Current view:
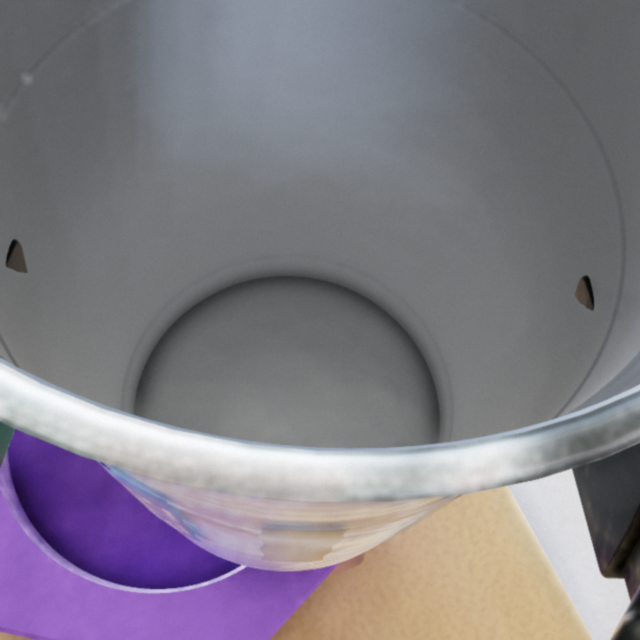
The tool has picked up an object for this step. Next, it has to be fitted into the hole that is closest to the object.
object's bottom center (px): (289, 413)
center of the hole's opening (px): (164, 424)
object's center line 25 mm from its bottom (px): (293, 369)
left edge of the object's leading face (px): (130, 413)
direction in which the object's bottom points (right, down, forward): [-0.11, 0.39, 0.91]
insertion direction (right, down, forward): [-0.19, 0.22, 0.96]
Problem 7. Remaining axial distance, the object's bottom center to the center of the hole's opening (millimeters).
Can't tell exactly from nearly end-on: roughly 7 to 27 mm. A side view would settle it.
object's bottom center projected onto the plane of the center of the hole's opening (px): (284, 420)
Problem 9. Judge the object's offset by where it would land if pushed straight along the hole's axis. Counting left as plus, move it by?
26.4 mm
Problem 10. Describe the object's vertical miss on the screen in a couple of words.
Too far up
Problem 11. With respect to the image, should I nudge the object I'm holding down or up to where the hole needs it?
down
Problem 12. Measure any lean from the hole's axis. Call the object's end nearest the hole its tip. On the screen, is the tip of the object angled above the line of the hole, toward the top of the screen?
No
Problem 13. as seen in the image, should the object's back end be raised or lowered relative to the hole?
it should be lowered.
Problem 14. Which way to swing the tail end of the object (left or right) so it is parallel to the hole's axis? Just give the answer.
right
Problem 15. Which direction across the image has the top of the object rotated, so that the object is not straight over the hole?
Left
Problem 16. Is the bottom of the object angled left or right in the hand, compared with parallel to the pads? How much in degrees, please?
left, 1°
